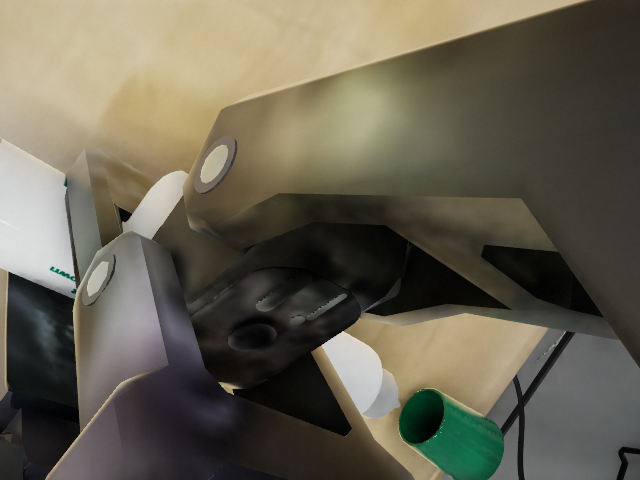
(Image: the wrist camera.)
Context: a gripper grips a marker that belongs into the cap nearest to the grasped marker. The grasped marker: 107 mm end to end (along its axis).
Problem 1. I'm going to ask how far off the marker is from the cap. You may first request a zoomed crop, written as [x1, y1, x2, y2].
[320, 320, 480, 480]
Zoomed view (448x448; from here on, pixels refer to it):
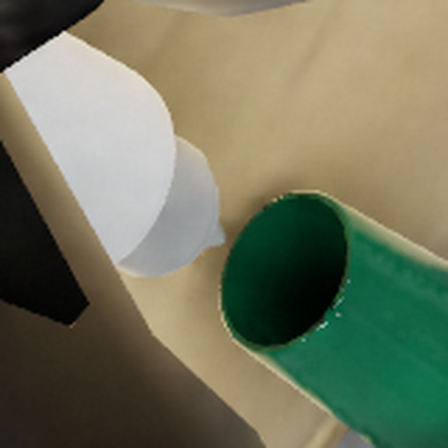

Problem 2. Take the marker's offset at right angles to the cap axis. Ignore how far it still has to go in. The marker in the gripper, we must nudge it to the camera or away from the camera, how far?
To the camera, 0.7 mm.

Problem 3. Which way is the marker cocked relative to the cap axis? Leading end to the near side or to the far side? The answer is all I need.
Far side

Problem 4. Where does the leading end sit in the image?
(220, 238)

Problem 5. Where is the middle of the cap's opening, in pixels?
(283, 269)

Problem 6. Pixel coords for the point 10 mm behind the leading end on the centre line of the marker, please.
(143, 199)

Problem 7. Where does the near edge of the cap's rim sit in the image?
(333, 301)

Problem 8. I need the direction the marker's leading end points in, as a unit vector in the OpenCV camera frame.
[0.71, 0.47, 0.53]

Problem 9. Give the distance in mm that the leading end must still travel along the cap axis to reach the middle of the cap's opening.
7.3 mm

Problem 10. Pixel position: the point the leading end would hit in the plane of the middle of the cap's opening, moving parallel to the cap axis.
(275, 274)
